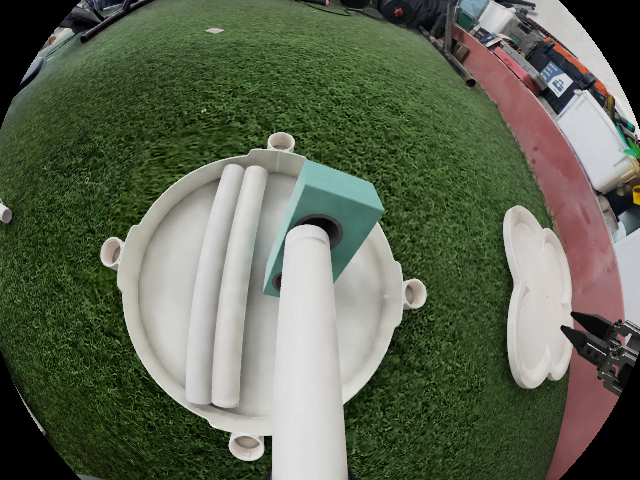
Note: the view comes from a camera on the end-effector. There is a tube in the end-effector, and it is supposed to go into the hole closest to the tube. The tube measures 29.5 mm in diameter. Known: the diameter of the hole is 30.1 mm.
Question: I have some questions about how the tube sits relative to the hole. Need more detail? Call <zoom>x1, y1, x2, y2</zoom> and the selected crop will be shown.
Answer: <zoom>210, 180, 440, 410</zoom>
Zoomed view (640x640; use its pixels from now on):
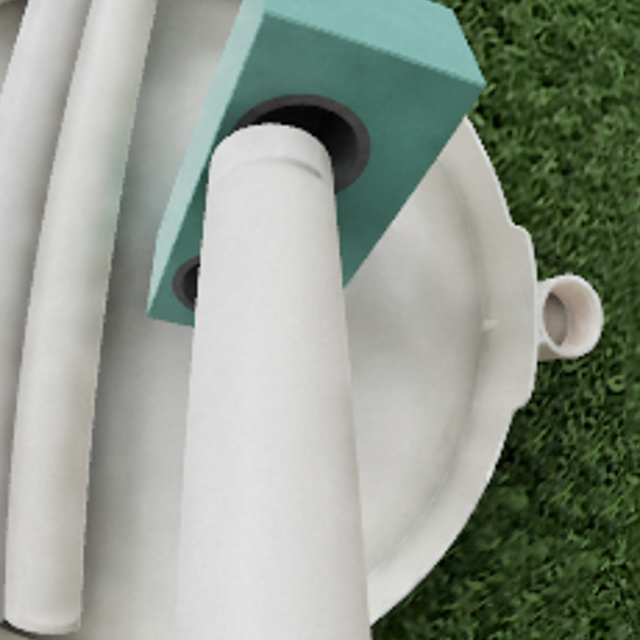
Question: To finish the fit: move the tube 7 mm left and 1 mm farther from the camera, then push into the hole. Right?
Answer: Not yet. That move goes the wrong way. Shift the tube 7 mm right and 1 mm farther from the camera. Then slide it straight in.
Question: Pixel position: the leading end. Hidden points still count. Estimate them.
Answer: [271, 170]
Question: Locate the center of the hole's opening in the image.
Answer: [299, 152]
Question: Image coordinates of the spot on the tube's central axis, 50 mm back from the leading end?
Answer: [270, 347]
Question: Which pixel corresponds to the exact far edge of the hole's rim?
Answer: [299, 194]
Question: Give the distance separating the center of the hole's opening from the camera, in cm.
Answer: 16.4 cm
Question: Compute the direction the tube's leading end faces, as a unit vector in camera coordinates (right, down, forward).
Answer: [-0.03, -0.67, 0.74]
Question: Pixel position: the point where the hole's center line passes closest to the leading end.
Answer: [300, 171]
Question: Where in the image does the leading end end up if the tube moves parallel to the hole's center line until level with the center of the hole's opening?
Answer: [270, 151]
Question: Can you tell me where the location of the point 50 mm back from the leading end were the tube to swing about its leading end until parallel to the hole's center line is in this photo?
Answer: [273, 347]
